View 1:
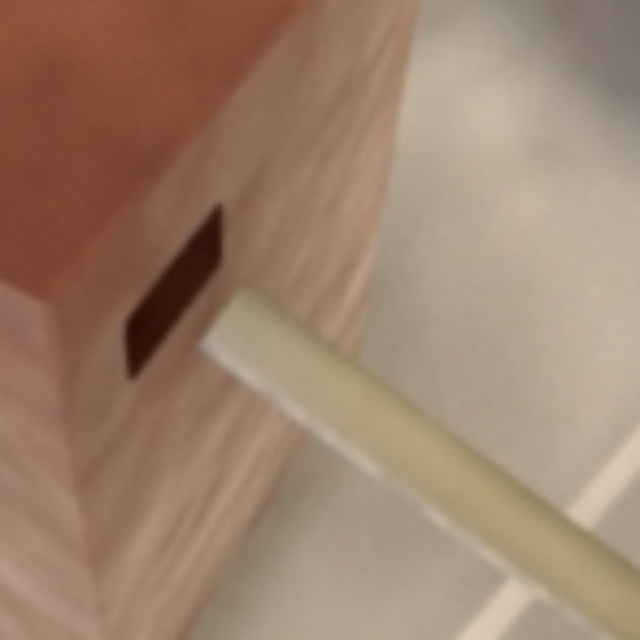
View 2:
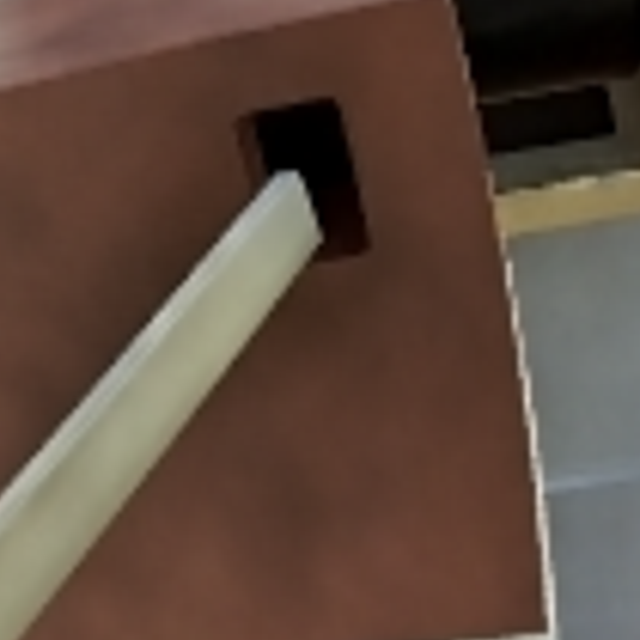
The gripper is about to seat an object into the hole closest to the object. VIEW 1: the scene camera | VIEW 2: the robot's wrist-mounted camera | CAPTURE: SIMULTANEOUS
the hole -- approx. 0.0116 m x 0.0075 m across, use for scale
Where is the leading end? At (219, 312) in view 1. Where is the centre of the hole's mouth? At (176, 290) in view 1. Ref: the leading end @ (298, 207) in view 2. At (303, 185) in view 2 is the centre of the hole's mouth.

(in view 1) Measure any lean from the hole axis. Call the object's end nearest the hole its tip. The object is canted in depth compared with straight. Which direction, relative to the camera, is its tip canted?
Toward the camera
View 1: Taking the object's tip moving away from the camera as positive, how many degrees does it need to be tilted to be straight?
19°
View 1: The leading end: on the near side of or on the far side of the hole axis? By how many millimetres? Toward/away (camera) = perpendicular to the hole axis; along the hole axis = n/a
1 mm to the far side
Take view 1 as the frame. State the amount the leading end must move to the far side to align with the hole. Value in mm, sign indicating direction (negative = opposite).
-1
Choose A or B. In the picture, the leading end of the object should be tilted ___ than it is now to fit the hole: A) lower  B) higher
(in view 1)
A
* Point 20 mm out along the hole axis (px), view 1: (449, 429)
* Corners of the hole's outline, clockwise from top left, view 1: (223, 197), (222, 262), (129, 386), (123, 323)
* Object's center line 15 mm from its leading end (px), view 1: (406, 436)
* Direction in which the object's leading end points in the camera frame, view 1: [-0.83, -0.56, -0.04]
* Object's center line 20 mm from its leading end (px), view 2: (192, 364)
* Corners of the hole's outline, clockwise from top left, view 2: (231, 117), (336, 95), (372, 253), (271, 271)
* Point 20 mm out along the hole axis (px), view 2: (308, 304)
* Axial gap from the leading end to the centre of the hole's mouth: 3 mm
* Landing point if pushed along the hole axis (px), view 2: (298, 190)
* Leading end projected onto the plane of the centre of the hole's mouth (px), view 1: (179, 291)
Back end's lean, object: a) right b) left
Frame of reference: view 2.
b
